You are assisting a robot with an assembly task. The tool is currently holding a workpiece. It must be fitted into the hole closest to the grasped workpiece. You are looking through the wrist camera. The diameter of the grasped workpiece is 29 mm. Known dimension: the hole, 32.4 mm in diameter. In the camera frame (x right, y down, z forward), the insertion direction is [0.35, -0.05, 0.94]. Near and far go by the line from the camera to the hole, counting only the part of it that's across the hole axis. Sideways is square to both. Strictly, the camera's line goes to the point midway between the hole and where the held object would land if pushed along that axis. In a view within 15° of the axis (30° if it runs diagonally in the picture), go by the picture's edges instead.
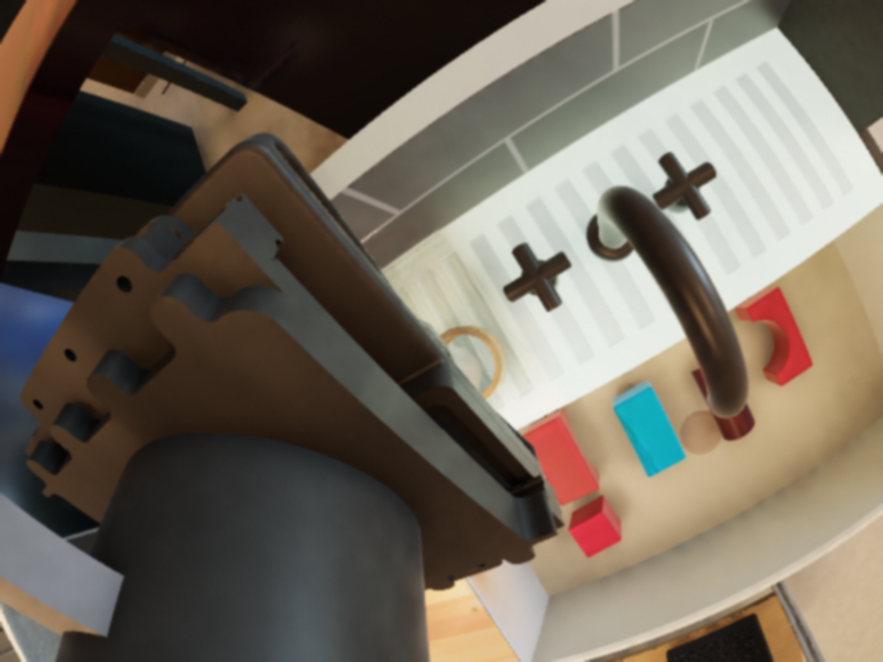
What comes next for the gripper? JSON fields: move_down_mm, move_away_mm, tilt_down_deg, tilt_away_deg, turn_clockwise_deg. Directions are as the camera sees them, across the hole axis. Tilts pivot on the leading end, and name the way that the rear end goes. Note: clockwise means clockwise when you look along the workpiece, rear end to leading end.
{"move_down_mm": -2.4, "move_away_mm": -5.5, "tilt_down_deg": 9, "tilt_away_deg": 4, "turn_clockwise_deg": 0}
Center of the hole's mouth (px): (463, 366)
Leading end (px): (453, 375)
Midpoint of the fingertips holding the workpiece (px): (399, 353)
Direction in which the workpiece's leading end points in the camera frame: [0.35, 0.11, 0.93]
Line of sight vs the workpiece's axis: 19°
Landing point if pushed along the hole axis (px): (456, 374)
